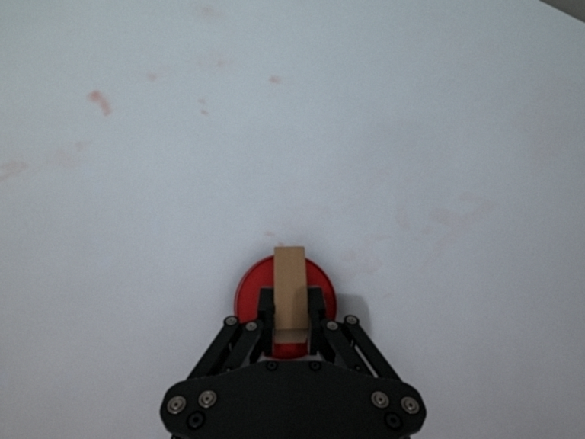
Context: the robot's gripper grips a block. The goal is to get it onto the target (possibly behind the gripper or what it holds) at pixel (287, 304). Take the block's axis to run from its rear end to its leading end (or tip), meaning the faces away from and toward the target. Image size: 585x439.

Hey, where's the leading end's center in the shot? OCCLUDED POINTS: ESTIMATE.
(289, 303)
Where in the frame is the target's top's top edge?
(287, 253)
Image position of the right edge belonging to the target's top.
(337, 304)
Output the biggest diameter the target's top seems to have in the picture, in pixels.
107 px
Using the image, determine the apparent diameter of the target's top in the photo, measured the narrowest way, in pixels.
102 px
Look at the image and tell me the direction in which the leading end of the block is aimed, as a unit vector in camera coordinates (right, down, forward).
[-0.03, 0.55, 0.83]
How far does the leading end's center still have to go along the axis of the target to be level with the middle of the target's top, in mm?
Hard to tell when looking along the axis: roughly 1 to 23 mm. A look from the side would settle it.
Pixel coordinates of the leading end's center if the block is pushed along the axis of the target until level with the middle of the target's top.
(287, 303)
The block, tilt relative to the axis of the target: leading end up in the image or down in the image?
Down
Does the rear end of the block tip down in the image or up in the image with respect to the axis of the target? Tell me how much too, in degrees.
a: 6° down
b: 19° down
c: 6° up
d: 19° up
d
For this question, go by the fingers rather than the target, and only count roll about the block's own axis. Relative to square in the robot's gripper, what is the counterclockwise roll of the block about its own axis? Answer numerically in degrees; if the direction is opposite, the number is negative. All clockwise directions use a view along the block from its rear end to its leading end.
1
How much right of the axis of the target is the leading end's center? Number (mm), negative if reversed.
0.2
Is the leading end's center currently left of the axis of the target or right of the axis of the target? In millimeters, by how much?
Right, 0.2 mm
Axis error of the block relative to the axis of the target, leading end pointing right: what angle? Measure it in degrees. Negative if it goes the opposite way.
5
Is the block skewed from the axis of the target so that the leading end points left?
No
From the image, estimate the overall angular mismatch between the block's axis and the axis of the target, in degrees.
19°
